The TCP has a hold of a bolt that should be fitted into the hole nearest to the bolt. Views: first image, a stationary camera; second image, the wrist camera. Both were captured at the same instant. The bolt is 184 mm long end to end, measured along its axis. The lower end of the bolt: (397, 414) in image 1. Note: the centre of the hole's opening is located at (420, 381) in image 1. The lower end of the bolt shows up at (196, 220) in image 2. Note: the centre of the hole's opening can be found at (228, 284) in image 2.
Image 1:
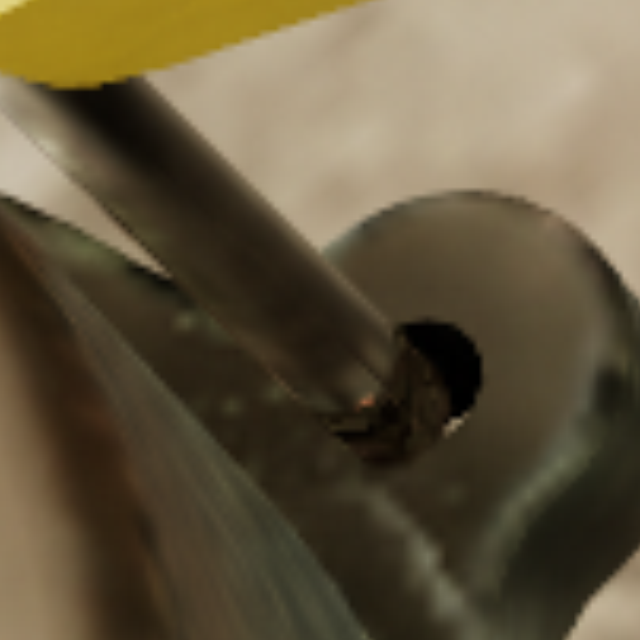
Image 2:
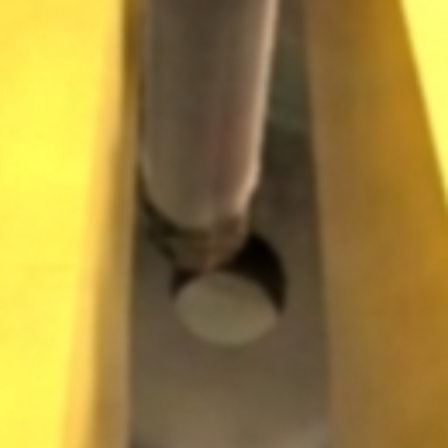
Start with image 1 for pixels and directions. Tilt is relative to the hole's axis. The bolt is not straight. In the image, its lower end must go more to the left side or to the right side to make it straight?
left

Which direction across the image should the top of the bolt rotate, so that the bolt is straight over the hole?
Right

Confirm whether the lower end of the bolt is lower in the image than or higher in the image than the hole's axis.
lower

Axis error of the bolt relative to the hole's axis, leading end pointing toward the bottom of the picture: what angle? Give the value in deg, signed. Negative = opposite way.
-2
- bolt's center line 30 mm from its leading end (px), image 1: (158, 177)
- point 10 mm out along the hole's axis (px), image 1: (349, 296)
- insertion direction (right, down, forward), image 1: [0.34, 0.41, 0.84]
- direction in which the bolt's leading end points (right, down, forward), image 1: [0.36, 0.38, 0.85]
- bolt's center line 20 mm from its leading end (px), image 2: (205, 86)
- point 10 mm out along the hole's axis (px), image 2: (233, 235)
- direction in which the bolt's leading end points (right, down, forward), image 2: [0.00, 0.52, 0.85]
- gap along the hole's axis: 3.2 mm
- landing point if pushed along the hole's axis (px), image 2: (195, 236)
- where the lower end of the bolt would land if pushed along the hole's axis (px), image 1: (420, 441)
